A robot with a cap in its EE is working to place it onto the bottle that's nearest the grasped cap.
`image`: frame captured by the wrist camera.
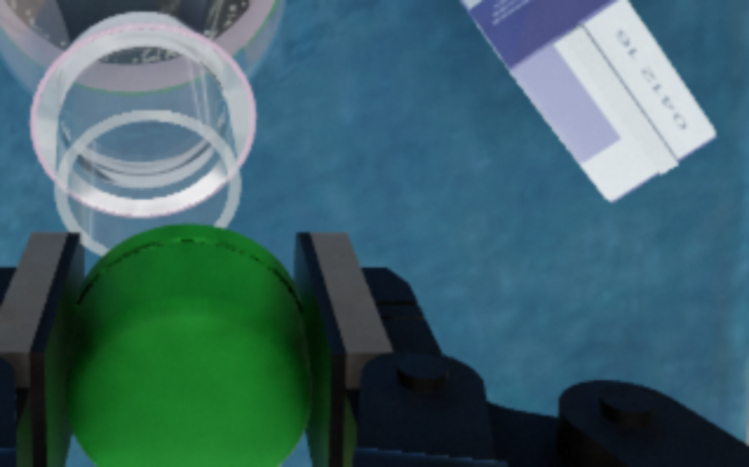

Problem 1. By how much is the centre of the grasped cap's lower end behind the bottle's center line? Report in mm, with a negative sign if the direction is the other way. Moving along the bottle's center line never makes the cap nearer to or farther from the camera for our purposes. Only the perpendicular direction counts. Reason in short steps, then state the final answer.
Leading end at [188, 322], bottle at [148, 190]
Gap along the axis ≈ 7.9 mm
Pushed straight on, it lands at [184, 284]
Its miss has a component of 96.7 px away from the viewer
Scale that way ≈ 5.97 px/mm
Offset = 96.7 / 5.97 = 16.2 mm
=> 16.2

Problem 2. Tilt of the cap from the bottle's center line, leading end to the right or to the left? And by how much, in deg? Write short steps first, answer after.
Leading end at [188, 322]
10 mm back along its center line: [188, 372]
If it were straight, that would be at [194, 377]
The difference has a component of 5.0 px to the left
At about 8.02 px/mm, that's 5.0 / 8.02 = 0.6 mm
Its back end leans asin(0.6 / 10) = 3° that way, so its leading end points to the right
=> right, 3°

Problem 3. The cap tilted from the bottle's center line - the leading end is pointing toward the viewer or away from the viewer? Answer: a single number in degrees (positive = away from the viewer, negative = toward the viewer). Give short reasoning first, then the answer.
Leading end at [188, 322]
10 mm back along its center line: [188, 372]
If it were straight, that would be at [194, 377]
The difference has a component of 5.5 px toward the viewer
At about 6.1 px/mm, that's 5.5 / 6.1 = 0.9 mm
Its back end leans asin(0.9 / 10) = 5° that way, so its leading end points away from the viewer
=> 5

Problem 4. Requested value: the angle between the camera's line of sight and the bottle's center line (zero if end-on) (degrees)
35°

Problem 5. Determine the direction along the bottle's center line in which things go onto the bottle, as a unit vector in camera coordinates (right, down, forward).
[-0.08, -0.42, 0.90]

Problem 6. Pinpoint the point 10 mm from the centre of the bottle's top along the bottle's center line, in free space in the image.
[151, 236]

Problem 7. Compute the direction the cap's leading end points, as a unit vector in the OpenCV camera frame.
[-0.01, -0.34, 0.94]

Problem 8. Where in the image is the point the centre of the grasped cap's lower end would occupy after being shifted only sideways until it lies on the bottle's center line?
[150, 226]
